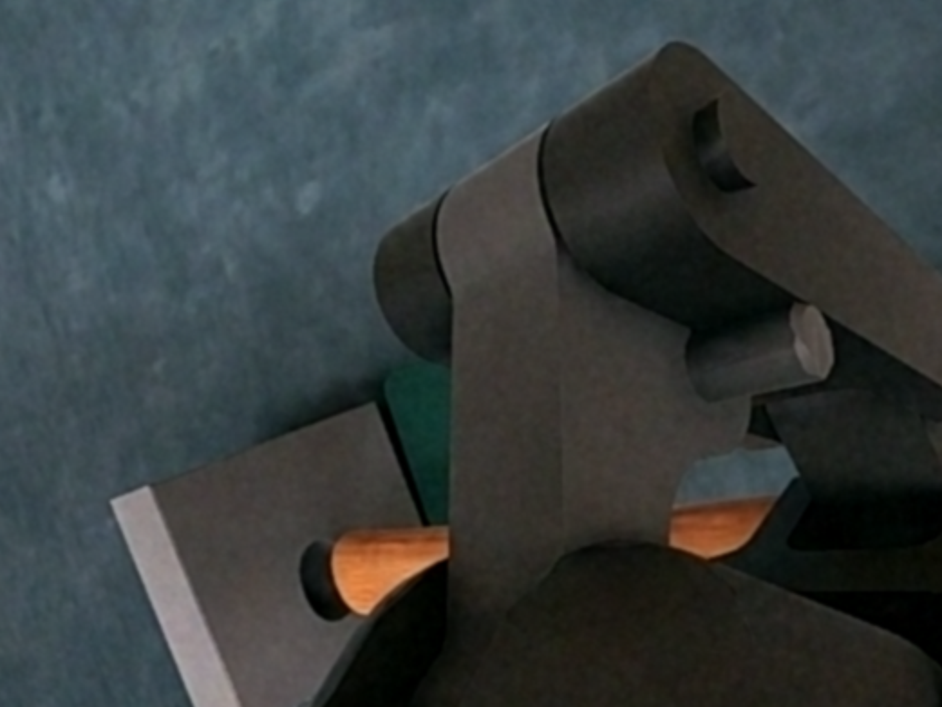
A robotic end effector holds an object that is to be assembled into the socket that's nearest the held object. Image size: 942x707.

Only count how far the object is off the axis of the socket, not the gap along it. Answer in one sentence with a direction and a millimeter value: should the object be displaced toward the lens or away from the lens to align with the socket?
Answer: It should be displaced 2 mm toward the lens.

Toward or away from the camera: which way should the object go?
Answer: Toward the camera

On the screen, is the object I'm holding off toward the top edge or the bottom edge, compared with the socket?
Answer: top

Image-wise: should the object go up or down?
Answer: Down
